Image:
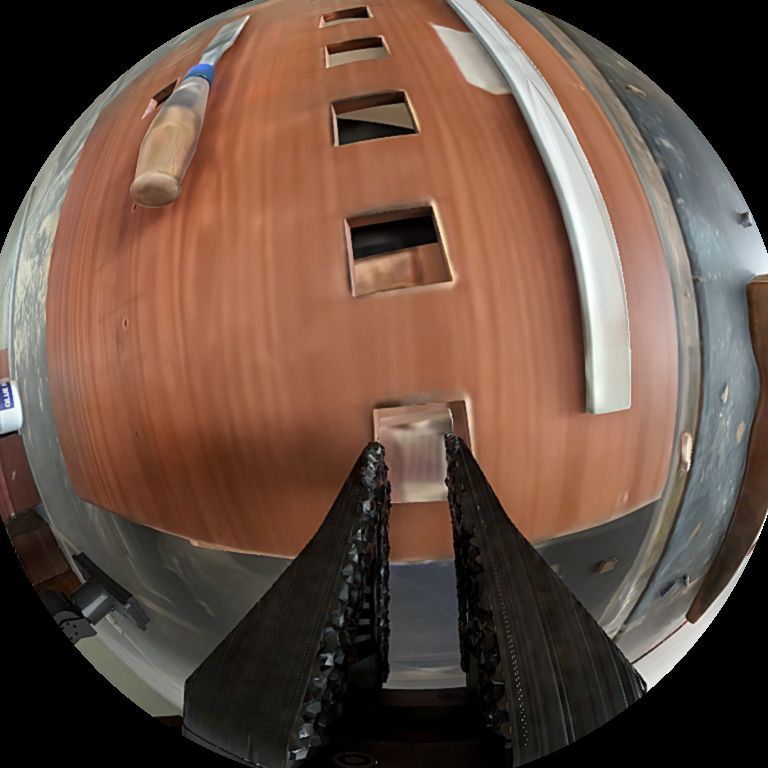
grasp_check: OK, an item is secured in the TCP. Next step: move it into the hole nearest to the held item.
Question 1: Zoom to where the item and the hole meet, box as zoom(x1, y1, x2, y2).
zoom(290, 350, 510, 570)
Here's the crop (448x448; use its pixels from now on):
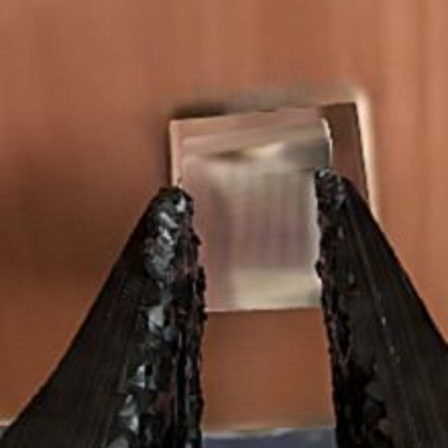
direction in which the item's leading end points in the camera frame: [0.09, -0.42, 0.90]
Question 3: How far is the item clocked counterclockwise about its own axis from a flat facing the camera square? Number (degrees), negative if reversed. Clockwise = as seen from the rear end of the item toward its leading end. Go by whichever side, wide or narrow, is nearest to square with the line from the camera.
4.0
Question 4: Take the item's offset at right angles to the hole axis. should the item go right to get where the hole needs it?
yes
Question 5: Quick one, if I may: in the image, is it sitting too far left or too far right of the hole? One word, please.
left
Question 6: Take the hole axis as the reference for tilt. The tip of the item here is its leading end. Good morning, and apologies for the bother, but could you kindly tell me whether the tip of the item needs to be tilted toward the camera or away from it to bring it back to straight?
Away
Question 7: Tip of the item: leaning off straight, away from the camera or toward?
Toward
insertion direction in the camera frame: [0.10, -0.13, 0.99]
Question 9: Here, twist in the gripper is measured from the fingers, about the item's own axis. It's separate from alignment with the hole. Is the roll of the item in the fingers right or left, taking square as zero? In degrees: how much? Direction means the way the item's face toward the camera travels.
right, 0.8 degrees
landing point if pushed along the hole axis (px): x=256, y=188
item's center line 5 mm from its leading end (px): x=257, y=234
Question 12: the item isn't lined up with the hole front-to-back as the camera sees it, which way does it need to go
back, away from the camera
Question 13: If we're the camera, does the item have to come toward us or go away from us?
away from us
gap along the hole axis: 11.5 mm
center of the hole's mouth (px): x=268, y=193
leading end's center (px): x=257, y=213
